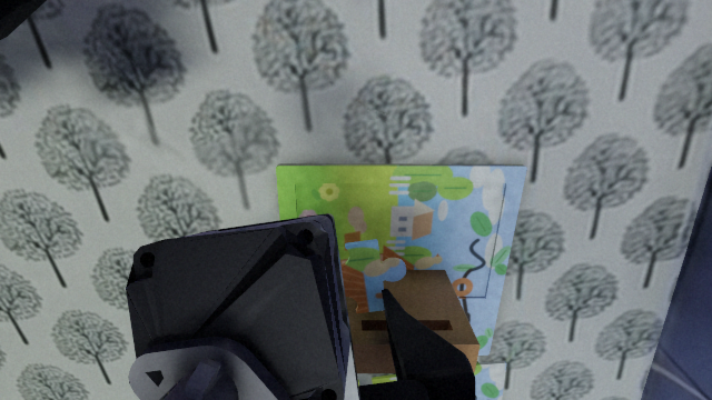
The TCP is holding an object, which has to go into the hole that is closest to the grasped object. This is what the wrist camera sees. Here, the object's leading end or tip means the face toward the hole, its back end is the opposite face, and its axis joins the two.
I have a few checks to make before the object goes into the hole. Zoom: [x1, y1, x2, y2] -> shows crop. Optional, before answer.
[200, 50, 550, 400]
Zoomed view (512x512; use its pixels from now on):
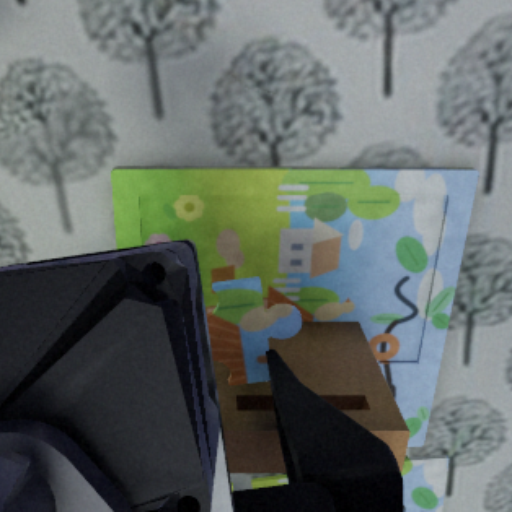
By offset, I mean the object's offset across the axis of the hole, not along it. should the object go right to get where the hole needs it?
yes
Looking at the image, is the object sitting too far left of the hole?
Yes
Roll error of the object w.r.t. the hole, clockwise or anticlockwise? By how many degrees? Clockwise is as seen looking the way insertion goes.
0.0°
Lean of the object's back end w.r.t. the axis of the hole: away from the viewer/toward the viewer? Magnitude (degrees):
toward, 3.1°
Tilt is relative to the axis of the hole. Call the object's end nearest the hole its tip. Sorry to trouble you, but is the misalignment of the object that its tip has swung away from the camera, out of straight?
Yes
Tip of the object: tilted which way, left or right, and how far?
7.8° to the right
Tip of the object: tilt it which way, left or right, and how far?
7.8° to the left
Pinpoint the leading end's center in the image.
x=214, y=386
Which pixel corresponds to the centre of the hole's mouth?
x=302, y=402
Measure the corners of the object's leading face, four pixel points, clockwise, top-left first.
x=156, y=390, x=272, y=377, x=273, y=381, x=155, y=395
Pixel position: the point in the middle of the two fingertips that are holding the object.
x=212, y=371
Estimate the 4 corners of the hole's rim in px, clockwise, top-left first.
x=236, y=395, x=364, y=395, x=370, y=410, x=237, y=410
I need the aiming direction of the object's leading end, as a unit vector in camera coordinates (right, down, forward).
[0.11, 0.90, 0.42]
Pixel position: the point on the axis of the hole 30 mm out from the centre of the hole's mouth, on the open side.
x=309, y=333
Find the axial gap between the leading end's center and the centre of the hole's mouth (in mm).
6.3 mm
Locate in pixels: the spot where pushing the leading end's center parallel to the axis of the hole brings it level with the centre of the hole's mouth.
x=213, y=400
